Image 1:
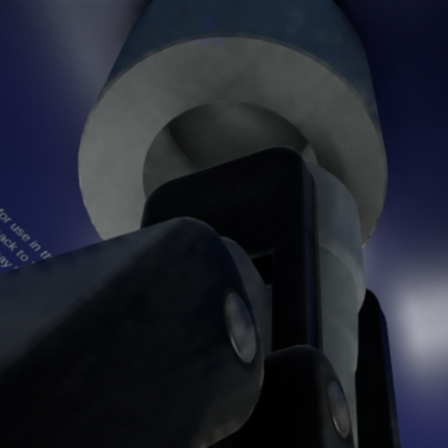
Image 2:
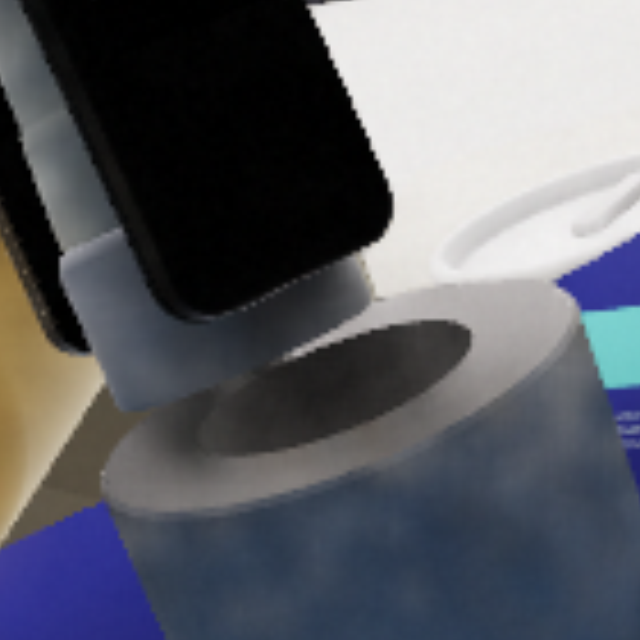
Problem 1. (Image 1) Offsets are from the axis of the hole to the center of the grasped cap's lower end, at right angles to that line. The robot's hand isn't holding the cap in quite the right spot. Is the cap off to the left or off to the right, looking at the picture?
It's off to the right.
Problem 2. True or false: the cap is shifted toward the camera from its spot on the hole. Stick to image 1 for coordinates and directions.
False
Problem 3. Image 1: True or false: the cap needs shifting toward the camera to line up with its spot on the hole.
True
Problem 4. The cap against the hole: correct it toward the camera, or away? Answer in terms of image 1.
toward the camera
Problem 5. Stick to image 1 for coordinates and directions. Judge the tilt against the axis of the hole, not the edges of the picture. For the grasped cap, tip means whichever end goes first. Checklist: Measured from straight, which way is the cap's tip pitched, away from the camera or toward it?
The tip is pitched 10° toward the camera.
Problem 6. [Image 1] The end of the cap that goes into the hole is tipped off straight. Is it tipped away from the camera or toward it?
toward
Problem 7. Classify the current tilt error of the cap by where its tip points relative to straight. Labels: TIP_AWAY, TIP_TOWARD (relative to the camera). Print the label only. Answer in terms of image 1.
TIP_TOWARD
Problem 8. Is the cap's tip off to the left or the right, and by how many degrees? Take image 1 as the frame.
The left, 2°
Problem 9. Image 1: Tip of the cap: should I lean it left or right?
Right.
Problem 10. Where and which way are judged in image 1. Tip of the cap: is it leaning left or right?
Left.
